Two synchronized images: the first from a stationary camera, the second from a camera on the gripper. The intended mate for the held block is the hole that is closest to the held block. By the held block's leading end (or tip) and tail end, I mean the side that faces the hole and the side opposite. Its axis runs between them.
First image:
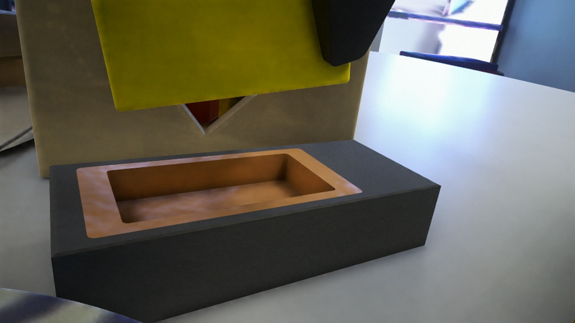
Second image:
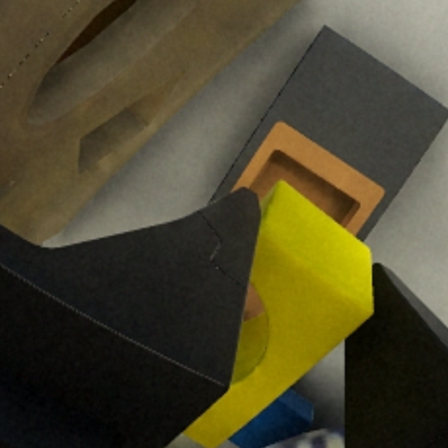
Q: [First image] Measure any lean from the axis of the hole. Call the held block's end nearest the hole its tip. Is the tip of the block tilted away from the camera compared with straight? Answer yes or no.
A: yes
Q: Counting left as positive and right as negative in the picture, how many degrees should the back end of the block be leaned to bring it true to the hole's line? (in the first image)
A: -7°
